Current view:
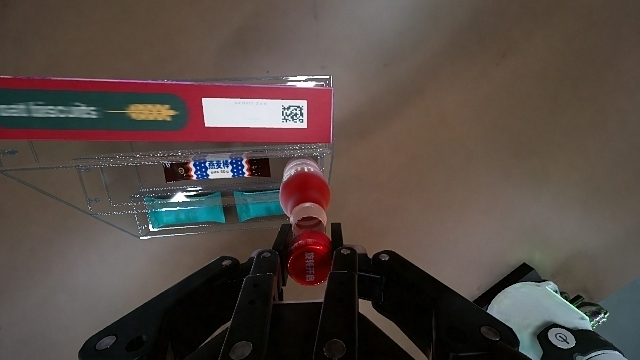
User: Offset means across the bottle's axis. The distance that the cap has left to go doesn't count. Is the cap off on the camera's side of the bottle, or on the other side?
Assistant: the other side
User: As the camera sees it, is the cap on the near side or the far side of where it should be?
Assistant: the far side
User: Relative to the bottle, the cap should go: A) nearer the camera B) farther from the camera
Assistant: A
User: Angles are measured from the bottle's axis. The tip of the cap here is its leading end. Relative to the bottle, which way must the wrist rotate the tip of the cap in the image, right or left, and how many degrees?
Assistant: Left, 5 degrees
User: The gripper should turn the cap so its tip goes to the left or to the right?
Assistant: So the tip goes to the left.
